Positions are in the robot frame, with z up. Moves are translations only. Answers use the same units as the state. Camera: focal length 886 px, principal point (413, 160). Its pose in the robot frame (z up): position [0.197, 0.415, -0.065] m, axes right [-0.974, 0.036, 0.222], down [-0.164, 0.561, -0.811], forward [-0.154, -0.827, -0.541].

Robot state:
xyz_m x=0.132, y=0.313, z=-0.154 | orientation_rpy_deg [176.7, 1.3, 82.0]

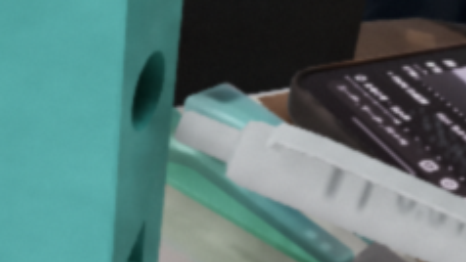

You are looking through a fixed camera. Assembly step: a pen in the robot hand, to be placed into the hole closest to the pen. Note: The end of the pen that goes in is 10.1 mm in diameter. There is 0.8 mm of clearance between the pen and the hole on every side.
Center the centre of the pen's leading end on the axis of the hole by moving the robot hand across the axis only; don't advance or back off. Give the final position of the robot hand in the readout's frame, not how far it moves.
x=0.133, y=0.317, z=-0.147
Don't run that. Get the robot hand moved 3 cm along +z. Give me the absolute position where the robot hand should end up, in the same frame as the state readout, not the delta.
x=0.132, y=0.313, z=-0.124
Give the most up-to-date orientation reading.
[176.7, 1.3, 82.0]
